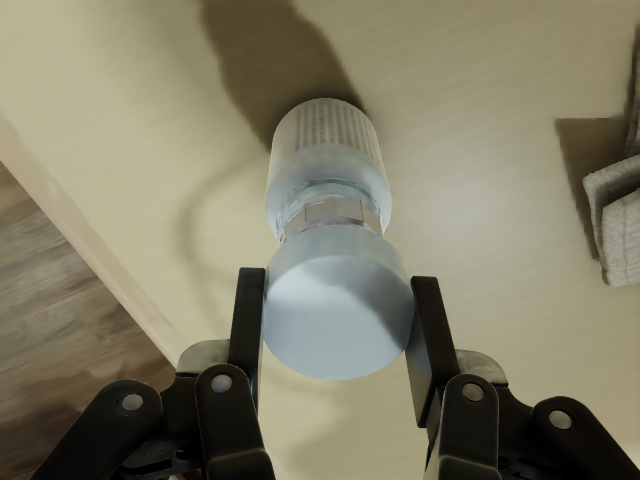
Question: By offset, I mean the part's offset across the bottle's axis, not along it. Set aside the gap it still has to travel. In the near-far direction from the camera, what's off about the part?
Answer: It's too near the camera.
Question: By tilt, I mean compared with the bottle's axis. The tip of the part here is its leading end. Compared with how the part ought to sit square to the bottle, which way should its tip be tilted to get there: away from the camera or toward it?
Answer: Toward it
